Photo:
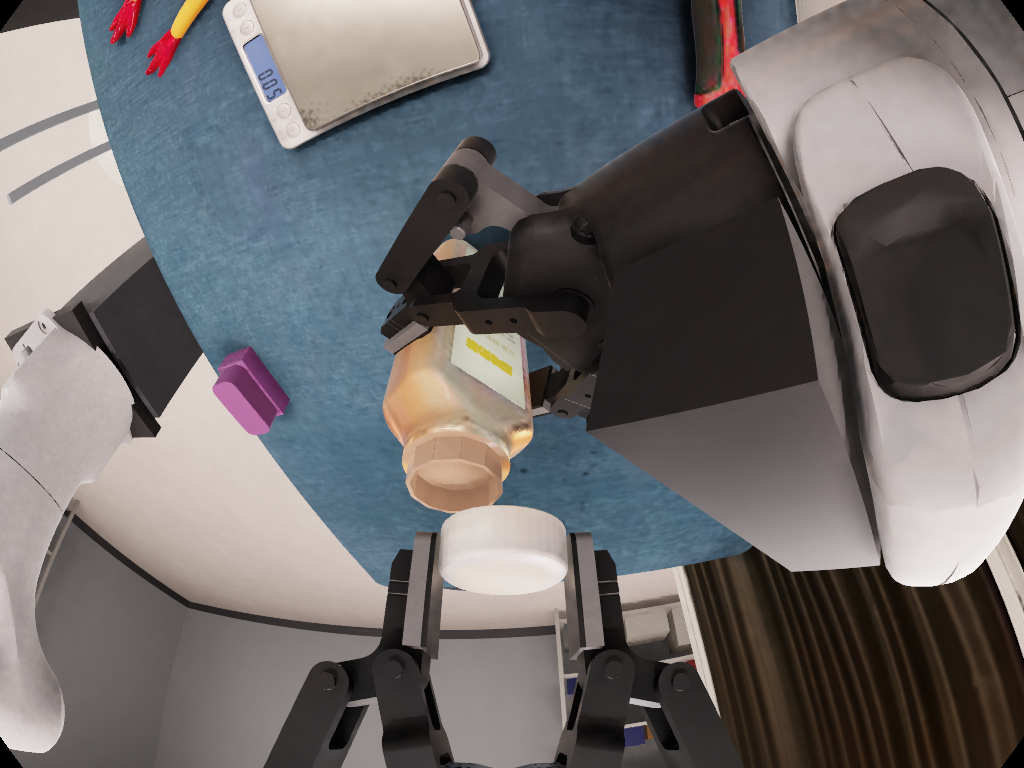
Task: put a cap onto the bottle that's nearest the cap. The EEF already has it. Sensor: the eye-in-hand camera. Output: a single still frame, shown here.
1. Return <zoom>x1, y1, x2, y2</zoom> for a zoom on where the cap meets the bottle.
<zoom>340, 320, 670, 650</zoom>
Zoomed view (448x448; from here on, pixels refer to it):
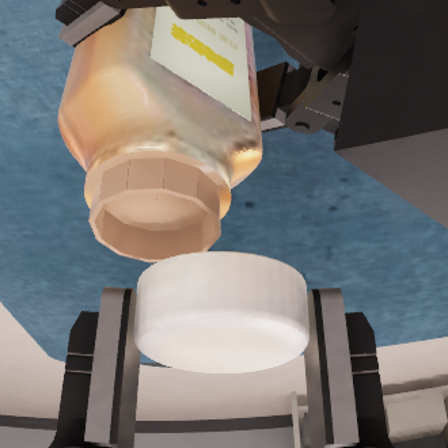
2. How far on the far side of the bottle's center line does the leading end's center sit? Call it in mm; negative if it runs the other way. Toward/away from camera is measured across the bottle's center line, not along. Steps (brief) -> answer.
Leading end at (221,290), bottle at (154,229)
Gap along the axis ≈ 20.1 mm
Pushed straight on, it lands at (220,222)
Its miss has a component of 9.1 px to the near side
Scale that way ≈ 2.11 px/mm
Offset = 9.1 / 2.11 = 4.3 mm
=> -4.3
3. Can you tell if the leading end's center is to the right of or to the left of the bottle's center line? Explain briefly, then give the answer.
Leading end at (221,290), bottle at (154,229)
Gap along the axis ≈ 20.1 mm
Pushed straight on, it lands at (220,222)
Its miss has a component of 65.3 px right
Scale that way ≈ 3.79 px/mm
Offset = 65.3 / 3.79 = 17.2 mm
=> Right
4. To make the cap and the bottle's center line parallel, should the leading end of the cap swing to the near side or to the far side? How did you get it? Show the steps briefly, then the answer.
Leading end at (221,290)
10 mm back along its center line: (221,328)
If it were straight, that would be at (222,327)
The difference has a component of 0.7 px to the far side
At about 1.73 px/mm, that's 0.7 / 1.73 = 0.4 mm
Its rear end leans asin(0.4 / 10) = 2° that way, so its leading end points to the near side
=> Far side
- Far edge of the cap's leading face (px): (216,321)
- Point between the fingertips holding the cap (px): (222,325)
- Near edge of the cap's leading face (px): (227,249)
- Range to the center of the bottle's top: 15.7 cm
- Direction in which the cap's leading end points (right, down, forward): [-0.01, -0.70, 0.71]
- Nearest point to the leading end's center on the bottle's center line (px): (150,296)
